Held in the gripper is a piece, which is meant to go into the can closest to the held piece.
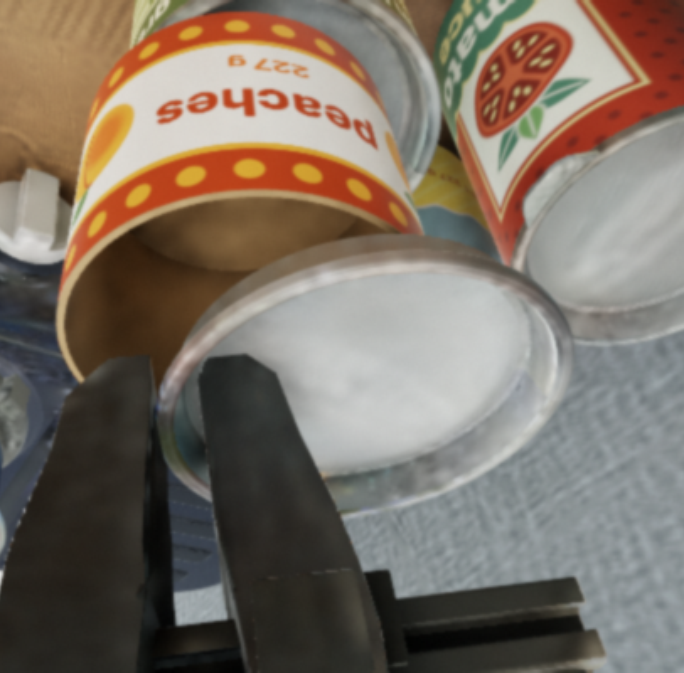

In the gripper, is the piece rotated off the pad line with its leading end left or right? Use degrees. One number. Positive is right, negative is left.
-2
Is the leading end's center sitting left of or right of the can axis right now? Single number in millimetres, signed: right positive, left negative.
16
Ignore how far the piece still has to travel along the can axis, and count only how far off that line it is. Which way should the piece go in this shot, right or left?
It should go left.
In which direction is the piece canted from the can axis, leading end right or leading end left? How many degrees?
left, 4°
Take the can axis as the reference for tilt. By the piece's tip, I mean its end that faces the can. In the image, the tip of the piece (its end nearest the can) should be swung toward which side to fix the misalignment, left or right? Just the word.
right
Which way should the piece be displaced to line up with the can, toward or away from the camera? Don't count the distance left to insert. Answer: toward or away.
toward
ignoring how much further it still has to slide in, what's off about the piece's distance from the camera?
it's too far
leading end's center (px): (356, 371)
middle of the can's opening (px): (254, 339)
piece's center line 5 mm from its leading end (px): (363, 395)
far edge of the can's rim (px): (275, 438)
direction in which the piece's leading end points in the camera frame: [-0.16, -0.74, 0.66]
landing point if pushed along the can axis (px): (349, 333)
